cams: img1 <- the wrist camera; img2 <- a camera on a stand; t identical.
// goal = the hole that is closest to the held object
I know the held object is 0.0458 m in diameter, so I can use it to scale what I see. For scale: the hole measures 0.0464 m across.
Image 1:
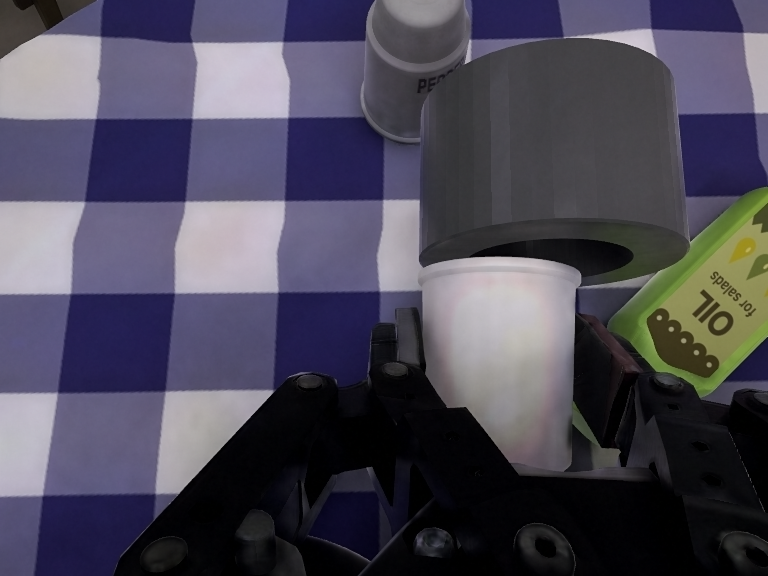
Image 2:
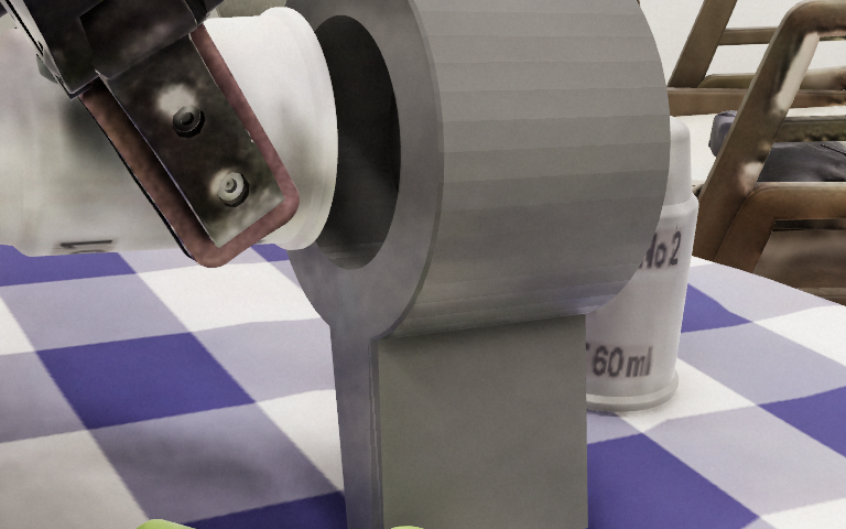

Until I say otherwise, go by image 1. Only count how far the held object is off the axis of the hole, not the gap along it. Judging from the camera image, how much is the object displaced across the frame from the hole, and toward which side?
14 mm toward the left
